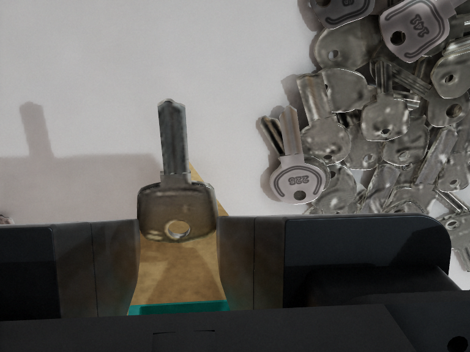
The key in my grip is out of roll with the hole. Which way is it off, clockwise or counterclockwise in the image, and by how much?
Counterclockwise, by 1.9°.

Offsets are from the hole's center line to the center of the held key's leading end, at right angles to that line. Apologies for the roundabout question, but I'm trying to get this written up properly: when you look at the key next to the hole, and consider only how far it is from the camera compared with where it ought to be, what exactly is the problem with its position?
It's too far from the camera

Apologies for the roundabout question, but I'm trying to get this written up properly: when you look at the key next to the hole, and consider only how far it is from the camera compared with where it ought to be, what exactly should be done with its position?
Move it closer to the camera

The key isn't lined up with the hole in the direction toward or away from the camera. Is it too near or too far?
Too far
